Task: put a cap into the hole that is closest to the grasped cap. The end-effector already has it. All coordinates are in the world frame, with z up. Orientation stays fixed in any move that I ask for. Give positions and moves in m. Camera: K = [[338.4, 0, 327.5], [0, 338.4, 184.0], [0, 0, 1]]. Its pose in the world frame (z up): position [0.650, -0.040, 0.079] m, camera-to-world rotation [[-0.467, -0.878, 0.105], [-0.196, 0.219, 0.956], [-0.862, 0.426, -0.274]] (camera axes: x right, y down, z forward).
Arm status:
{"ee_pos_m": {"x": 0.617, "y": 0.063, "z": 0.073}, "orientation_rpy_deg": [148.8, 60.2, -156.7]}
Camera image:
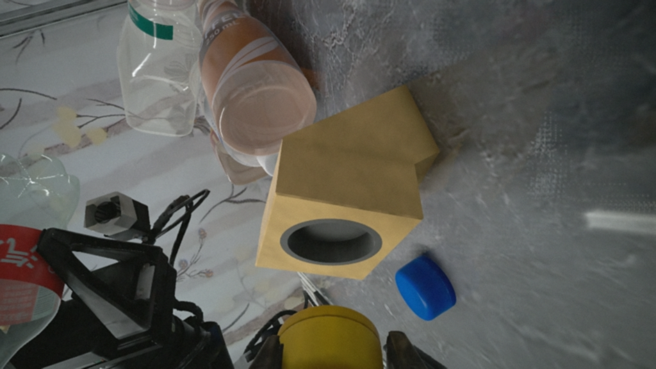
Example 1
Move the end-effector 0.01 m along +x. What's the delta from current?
{"x": 0.010, "y": 0.000, "z": 0.000}
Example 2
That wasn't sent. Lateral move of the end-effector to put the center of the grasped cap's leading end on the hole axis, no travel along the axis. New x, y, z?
{"x": 0.613, "y": 0.072, "z": 0.073}
